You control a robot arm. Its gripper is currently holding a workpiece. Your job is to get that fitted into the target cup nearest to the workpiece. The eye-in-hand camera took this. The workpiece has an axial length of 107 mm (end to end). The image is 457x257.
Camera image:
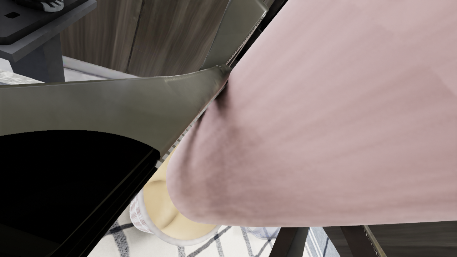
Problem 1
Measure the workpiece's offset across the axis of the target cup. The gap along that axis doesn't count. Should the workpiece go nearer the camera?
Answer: Yes
